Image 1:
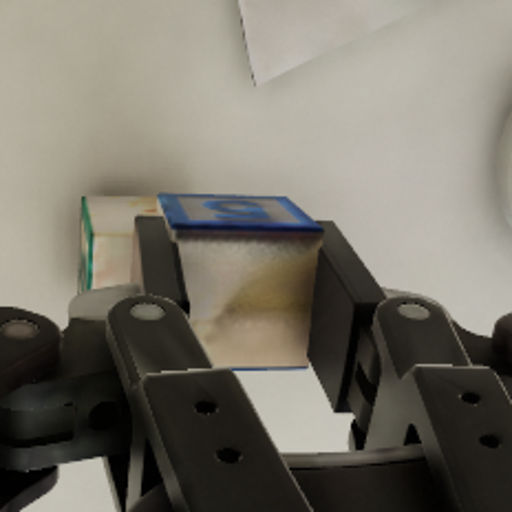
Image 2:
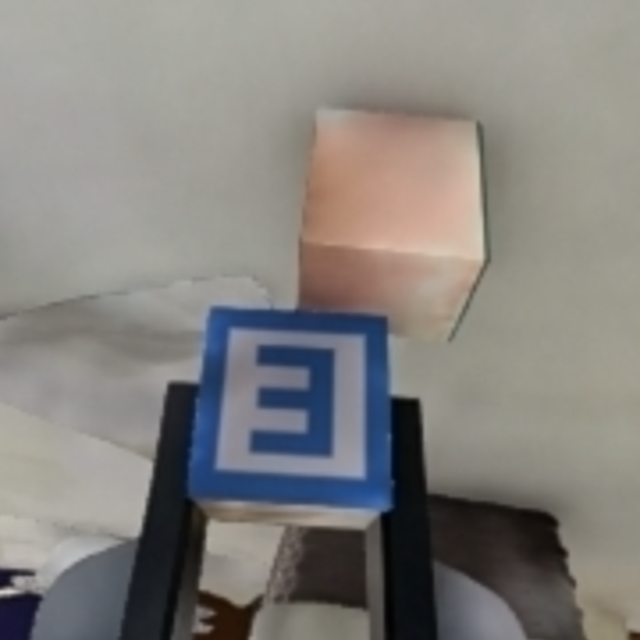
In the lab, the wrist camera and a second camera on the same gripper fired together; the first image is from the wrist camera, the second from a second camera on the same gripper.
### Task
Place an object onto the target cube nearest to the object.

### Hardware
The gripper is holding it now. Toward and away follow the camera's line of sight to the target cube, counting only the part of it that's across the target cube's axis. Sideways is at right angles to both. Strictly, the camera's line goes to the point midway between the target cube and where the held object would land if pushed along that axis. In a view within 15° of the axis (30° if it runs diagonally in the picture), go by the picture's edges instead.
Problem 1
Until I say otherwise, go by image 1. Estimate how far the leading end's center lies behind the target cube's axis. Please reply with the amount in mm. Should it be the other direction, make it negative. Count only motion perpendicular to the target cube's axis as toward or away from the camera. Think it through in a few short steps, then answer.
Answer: Image 1: leading end at [218, 258], target cube at [150, 295]
Image 2: leading end at [297, 340], target cube at [382, 297]
Let g be the gap along the axis, d the offset away from image 1's camera, and s the offset to the right in image 1
s ≈ 16.8 mm
In image 1 it looks -2.7 mm out along the axis: 0.43 g + 0.9 d - 0.09 s = -2.7
In image 2 it looks 8.3 mm out along the axis: 0.87 g - 0.45 d + 0.18 s = 8.3
Solving: g = 4.3 mm, d = -3.4 mm
Final answer: -3.4

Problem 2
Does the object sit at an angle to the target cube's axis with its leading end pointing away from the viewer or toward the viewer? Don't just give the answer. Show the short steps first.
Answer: Leading end at [218, 258]
20 mm back along its center line: [235, 287]
If it were straight, that would be at [240, 296]
The difference has a component of 10.3 px toward the viewer
At about 4.55 px/mm, that's 10.3 / 4.55 = 2.3 mm
Its tail end leans asin(2.3 / 20) = 7° that way, so its leading end points away from the viewer
Final answer: Away
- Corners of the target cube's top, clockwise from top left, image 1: [88, 234], [219, 235], [208, 351], [83, 352]
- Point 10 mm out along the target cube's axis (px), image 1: [157, 314]
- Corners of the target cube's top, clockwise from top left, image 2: [298, 240], [492, 261], [453, 344], [295, 326]
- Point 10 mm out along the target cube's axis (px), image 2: [380, 353]
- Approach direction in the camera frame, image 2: [0.12, -0.81, 0.58]
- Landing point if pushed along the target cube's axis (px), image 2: [300, 317]
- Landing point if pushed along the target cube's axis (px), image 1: [214, 251]

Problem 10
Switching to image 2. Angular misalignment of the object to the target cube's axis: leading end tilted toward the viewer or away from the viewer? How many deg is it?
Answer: Toward, 6°

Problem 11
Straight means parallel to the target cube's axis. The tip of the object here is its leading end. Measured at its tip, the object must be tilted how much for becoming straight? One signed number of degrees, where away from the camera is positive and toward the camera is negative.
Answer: +6°
